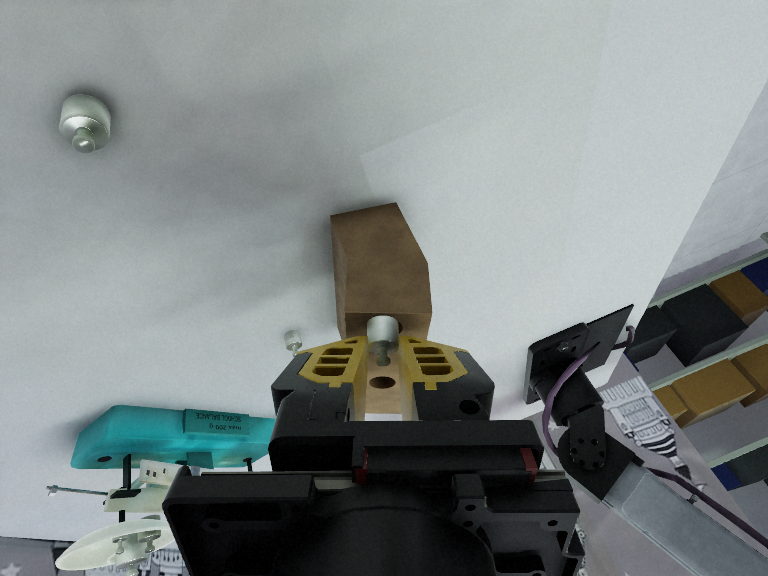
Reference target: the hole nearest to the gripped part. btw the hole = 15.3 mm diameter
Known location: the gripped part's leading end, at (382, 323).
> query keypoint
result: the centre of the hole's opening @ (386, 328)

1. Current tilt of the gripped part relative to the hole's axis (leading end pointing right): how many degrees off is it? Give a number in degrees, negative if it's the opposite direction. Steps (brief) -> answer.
Leading end at (382, 323)
20 mm back along its center line: (383, 362)
If it were straight, that would be at (382, 360)
The difference has a component of 0.6 px right
At about 2.29 px/mm, that's 0.6 / 2.29 = 0.3 mm
Its rear end leans asin(0.3 / 20) = 1° that way, so its leading end points left
Answer: -1
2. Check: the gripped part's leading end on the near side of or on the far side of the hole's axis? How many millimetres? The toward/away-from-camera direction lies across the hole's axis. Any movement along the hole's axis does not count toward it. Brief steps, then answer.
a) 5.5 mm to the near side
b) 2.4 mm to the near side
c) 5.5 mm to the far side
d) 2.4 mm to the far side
Leading end at (382, 323), hole at (386, 328)
Gap along the axis ≈ 0.7 mm
Pushed straight in, it lands at (382, 321)
Its miss has a component of 6.6 px to the near side
Scale that way ≈ 1.2 px/mm
Offset = 6.6 / 1.2 = 5.5 mm
Answer: a
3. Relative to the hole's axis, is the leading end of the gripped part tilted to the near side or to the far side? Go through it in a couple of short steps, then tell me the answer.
Leading end at (382, 323)
20 mm back along its center line: (383, 362)
If it were straight, that would be at (382, 360)
The difference has a component of 1.7 px to the far side
At about 1.14 px/mm, that's 1.7 / 1.14 = 1.5 mm
Its rear end leans asin(1.5 / 20) = 4° that way, so its leading end points to the near side
Answer: Near side
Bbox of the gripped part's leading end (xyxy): [366, 314, 398, 330]
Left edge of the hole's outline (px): (370, 328)
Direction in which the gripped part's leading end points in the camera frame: [-0.02, -0.82, 0.57]
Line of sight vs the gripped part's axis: 60°
